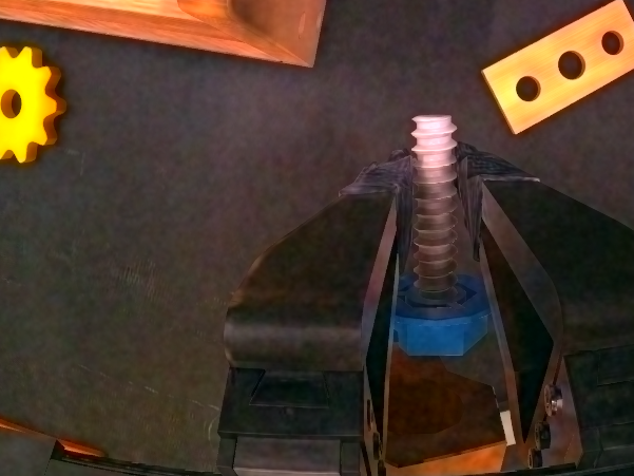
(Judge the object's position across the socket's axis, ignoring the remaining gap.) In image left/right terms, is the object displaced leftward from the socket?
No
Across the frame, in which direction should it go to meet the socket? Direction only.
left
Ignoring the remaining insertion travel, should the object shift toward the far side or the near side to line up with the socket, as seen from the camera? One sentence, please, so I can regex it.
It should shift toward the near side.
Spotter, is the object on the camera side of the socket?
No
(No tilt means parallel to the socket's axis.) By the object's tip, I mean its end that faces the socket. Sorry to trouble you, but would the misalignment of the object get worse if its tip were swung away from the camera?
Yes
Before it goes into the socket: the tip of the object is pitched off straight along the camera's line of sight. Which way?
Away from the lens
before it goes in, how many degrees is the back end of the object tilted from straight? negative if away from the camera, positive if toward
+4°
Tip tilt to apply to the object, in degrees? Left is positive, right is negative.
+9°
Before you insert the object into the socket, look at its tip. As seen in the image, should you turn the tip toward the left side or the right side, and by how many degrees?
The left side, 9 degrees
